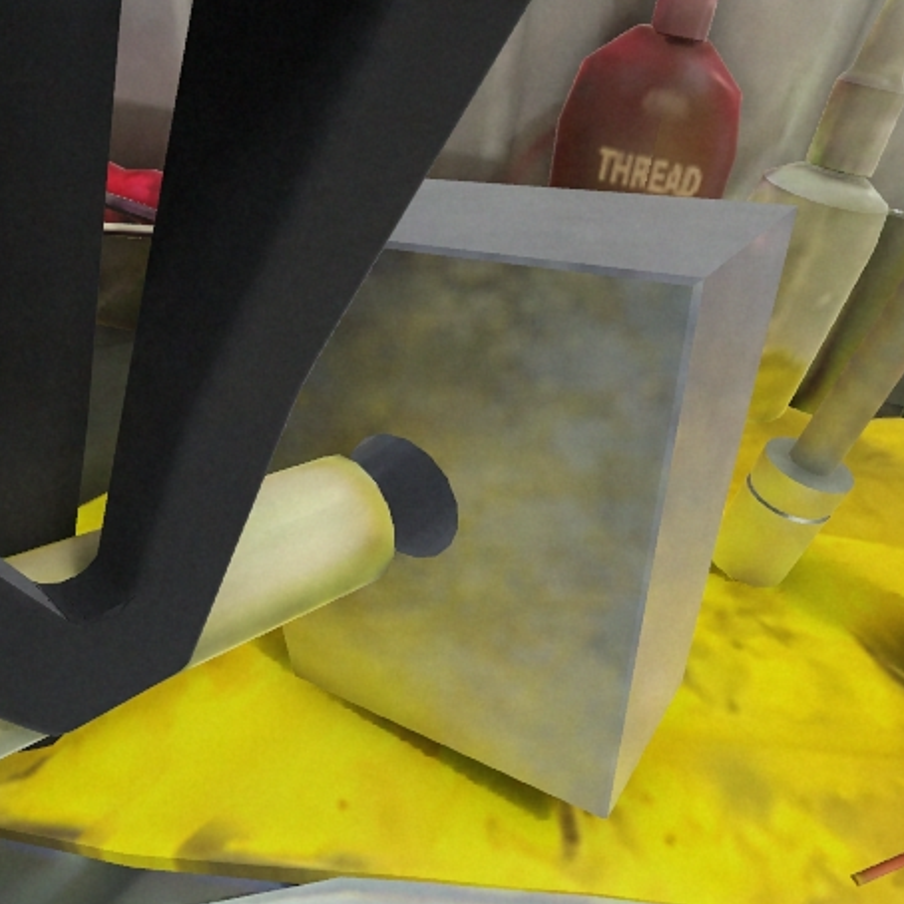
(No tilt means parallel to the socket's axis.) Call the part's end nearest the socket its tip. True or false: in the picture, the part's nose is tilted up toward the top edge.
False
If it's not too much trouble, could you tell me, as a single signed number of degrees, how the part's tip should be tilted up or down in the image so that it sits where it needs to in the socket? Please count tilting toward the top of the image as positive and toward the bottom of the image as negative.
+12°
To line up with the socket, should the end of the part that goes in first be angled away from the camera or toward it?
away
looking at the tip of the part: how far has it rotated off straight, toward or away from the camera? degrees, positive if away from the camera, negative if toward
-4°
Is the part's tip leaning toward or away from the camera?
It's leaning toward the camera.
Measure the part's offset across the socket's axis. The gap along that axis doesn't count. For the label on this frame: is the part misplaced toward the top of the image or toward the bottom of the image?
Top
